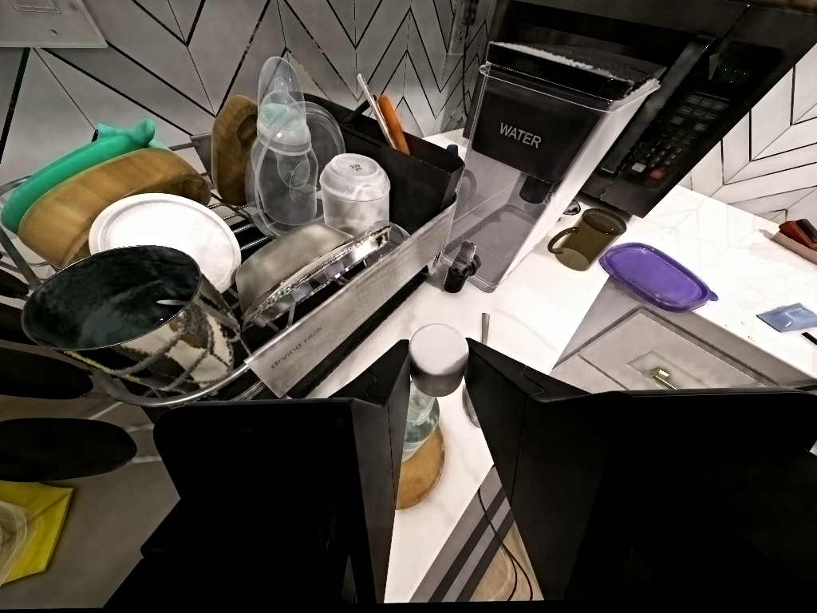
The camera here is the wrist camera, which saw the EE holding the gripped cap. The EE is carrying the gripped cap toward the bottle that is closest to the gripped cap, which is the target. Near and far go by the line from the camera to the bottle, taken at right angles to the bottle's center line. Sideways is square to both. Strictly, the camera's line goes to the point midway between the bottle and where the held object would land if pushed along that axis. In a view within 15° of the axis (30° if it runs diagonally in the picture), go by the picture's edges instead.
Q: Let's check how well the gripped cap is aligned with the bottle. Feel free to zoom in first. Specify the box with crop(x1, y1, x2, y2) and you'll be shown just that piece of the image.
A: crop(370, 310, 500, 440)
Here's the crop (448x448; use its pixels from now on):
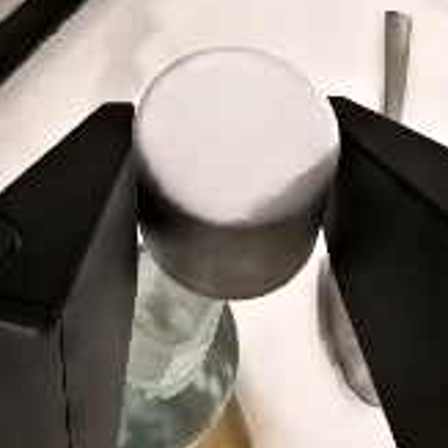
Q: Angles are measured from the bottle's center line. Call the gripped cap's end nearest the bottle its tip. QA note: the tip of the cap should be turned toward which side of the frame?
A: Left
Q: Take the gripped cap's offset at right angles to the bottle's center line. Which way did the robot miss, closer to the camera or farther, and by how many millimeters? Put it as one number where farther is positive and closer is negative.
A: +1.0 mm
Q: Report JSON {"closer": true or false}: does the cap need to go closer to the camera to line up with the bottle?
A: {"closer": true}
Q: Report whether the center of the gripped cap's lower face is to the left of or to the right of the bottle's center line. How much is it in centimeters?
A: Right, 0.15 cm
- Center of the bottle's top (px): (170, 298)
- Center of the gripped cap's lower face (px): (227, 211)
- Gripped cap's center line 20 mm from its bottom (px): (235, 132)
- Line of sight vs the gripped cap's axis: 25°
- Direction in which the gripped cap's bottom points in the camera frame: [0.05, 0.63, 0.77]
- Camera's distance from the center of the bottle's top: 14.3 cm
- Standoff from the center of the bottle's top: 3.48 cm
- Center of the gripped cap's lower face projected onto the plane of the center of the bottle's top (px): (181, 297)
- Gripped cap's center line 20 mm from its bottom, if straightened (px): (266, 138)
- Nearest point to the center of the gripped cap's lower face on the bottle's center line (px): (213, 211)
